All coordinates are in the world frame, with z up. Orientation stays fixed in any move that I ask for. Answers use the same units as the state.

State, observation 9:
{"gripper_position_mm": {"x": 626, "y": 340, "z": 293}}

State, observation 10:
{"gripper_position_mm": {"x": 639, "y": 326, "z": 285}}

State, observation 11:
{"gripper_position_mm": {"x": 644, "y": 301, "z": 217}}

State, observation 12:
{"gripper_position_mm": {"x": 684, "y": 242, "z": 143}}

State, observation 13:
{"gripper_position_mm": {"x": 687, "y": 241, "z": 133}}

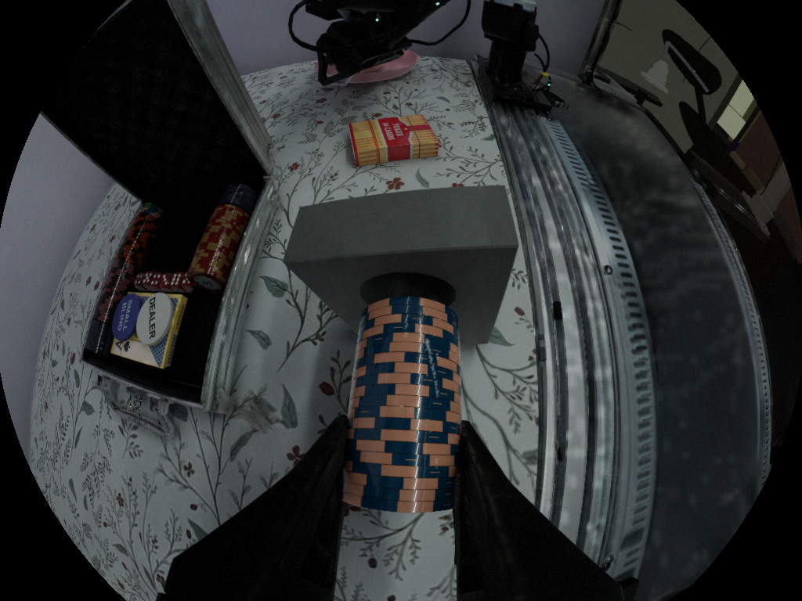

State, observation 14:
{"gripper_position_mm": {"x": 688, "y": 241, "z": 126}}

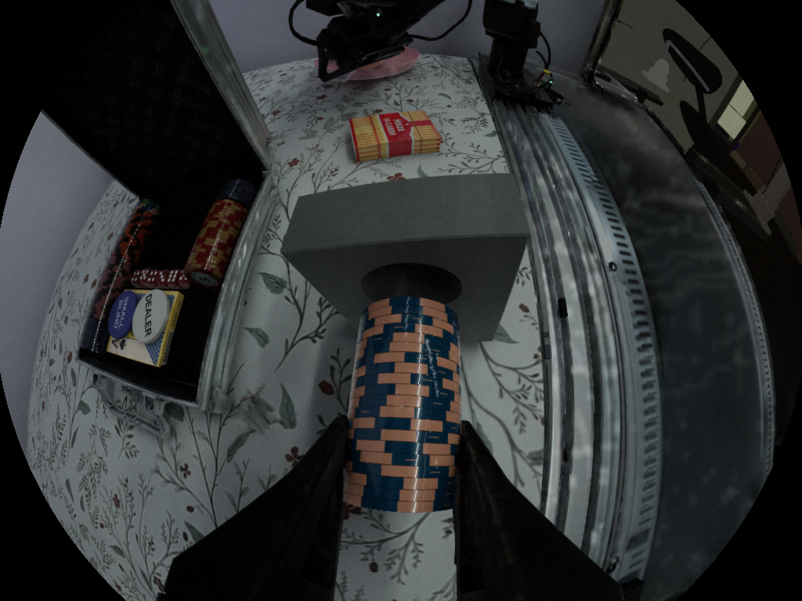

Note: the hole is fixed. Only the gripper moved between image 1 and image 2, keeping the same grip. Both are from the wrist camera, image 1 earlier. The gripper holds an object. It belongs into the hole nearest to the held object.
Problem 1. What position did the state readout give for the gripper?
{"x": 688, "y": 241, "z": 126}

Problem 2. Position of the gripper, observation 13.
{"x": 687, "y": 241, "z": 133}
